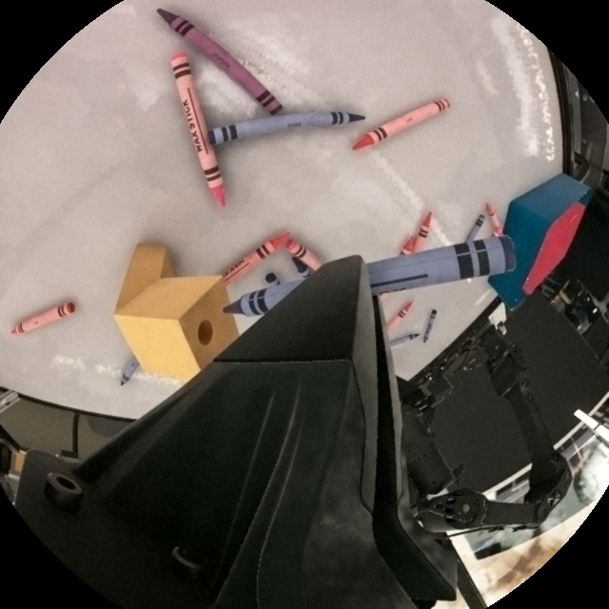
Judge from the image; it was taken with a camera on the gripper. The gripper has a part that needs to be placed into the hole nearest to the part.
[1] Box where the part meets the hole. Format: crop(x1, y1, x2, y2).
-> crop(180, 220, 330, 370)
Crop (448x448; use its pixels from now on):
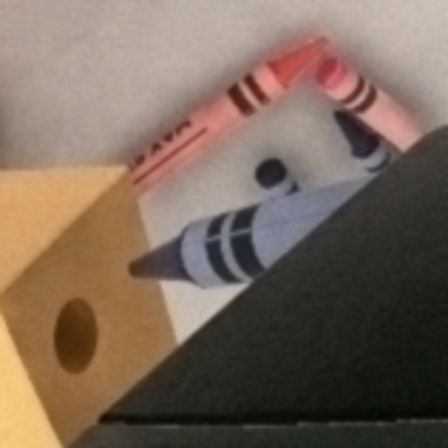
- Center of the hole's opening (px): (76, 336)
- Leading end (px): (133, 269)
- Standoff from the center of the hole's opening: 7.2 mm
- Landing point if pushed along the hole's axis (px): (88, 268)
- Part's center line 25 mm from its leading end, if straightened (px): (317, 275)

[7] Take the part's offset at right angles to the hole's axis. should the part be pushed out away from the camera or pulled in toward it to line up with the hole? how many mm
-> pulled in toward the camera, 1.9 mm

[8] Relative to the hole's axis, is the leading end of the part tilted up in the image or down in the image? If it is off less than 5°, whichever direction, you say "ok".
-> Down

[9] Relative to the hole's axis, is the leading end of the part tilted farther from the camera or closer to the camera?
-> Farther
